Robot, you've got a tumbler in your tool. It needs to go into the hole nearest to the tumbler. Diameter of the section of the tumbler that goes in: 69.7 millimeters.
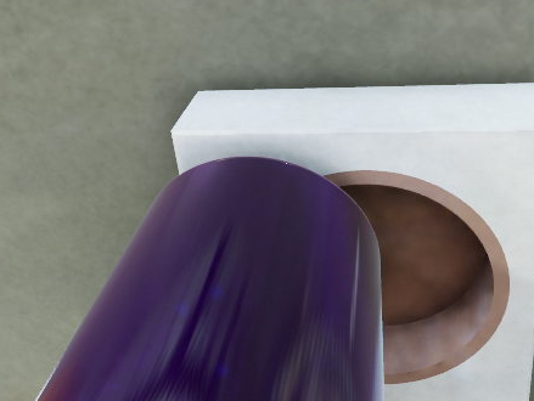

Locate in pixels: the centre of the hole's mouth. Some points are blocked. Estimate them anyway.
(370, 287)
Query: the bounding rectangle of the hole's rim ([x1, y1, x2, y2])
[253, 184, 493, 374]
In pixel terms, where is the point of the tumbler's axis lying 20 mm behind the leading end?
(249, 298)
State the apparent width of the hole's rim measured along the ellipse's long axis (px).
241
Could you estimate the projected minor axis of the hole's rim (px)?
188
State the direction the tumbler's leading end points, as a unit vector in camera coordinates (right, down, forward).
[0.12, -0.56, 0.82]
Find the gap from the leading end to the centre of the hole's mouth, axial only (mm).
3.4
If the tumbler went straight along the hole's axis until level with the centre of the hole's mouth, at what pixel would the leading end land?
(264, 242)
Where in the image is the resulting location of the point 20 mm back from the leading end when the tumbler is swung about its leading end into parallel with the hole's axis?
(247, 294)
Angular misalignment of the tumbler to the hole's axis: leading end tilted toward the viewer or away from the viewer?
toward
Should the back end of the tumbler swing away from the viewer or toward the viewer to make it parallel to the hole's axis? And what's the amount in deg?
4° toward
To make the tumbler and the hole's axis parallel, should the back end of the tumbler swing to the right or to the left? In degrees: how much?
2° left
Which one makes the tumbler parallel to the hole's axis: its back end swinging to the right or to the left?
left
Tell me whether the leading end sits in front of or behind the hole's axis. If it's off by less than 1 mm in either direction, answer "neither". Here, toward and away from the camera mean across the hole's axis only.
in front
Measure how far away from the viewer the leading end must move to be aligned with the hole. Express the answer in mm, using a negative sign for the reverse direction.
8.0
